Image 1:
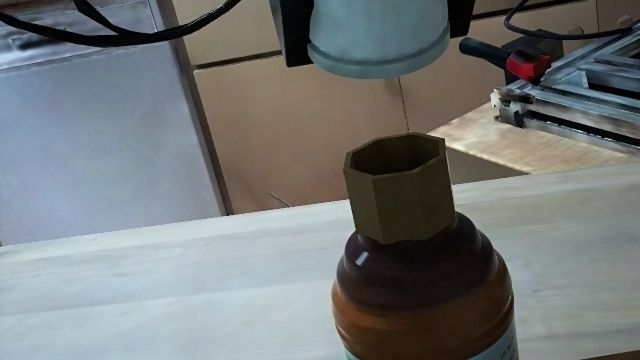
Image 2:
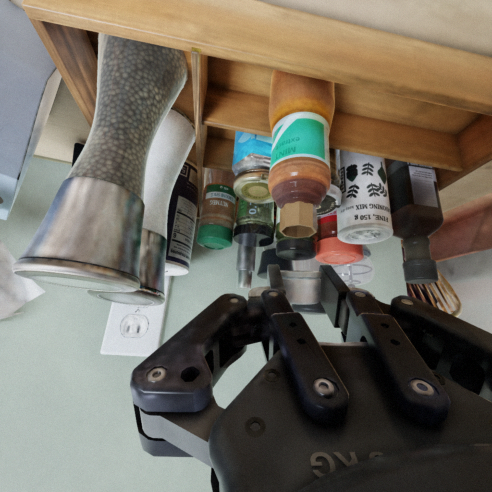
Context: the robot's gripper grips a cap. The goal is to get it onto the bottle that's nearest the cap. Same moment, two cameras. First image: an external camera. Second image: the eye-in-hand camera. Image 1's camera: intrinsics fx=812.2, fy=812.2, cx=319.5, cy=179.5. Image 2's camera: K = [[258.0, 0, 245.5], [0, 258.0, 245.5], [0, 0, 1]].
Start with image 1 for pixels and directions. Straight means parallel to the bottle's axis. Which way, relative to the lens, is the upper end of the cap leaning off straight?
Toward the lens
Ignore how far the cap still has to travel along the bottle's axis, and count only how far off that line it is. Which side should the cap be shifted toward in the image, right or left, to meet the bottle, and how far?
Left, 0.8 mm
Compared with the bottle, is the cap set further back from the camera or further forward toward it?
Further forward
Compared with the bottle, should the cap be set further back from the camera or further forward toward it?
Further back
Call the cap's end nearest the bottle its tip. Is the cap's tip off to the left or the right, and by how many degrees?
The left, 6°
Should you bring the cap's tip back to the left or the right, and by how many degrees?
The right, 6°
